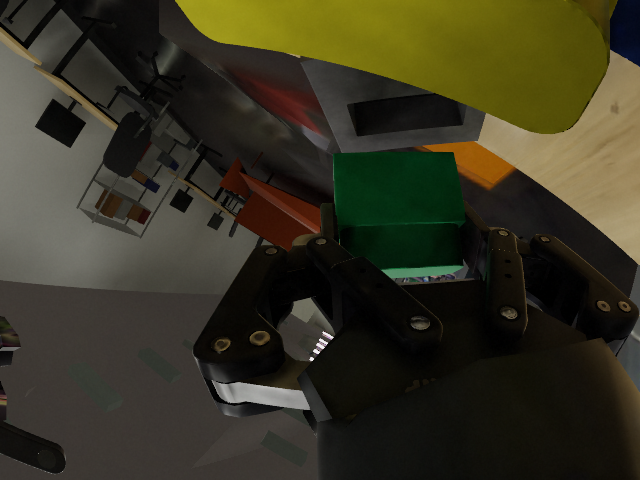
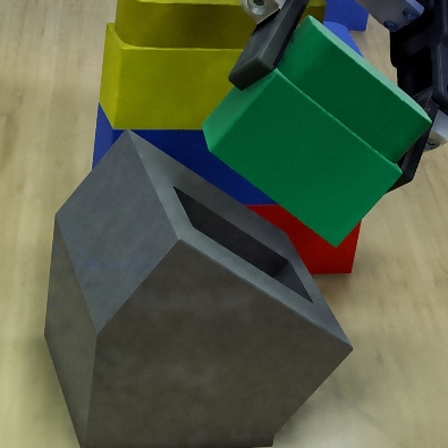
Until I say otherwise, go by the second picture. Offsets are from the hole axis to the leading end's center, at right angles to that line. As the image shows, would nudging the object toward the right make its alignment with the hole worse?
No
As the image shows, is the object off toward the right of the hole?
No
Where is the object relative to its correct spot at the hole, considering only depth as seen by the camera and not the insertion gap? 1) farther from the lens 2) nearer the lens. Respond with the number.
2
